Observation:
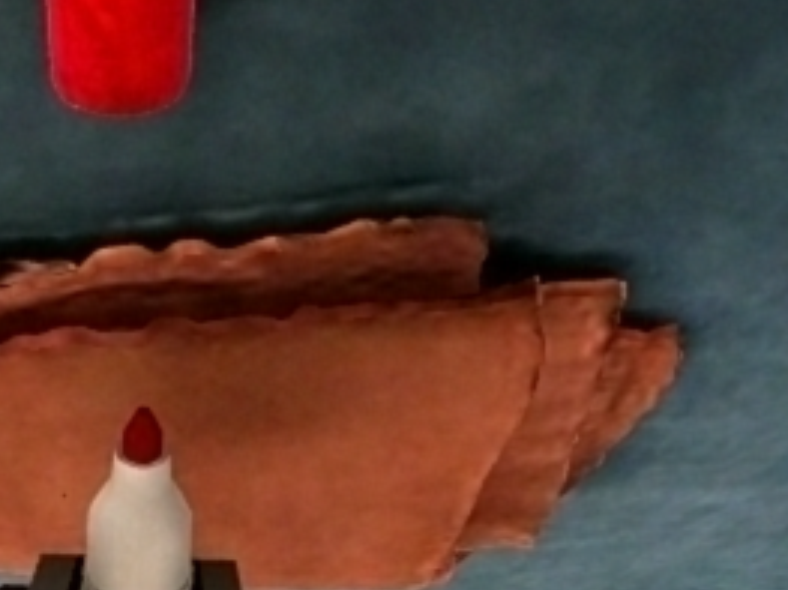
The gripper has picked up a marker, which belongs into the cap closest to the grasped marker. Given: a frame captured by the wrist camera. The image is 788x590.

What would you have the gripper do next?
Tilt the marker's back end 11° farther from the camera, pivoting on its leading end. Move the marker 3 mm left and 23 mm farther from the camera. Then push it straight in.
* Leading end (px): [143, 410]
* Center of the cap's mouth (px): [120, 77]
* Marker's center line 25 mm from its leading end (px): [138, 561]
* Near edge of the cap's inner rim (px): [119, 112]
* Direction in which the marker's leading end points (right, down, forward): [0.03, -0.75, -0.66]
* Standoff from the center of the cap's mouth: 29 mm
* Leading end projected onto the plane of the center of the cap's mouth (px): [147, 213]
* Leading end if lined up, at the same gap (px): [121, 270]
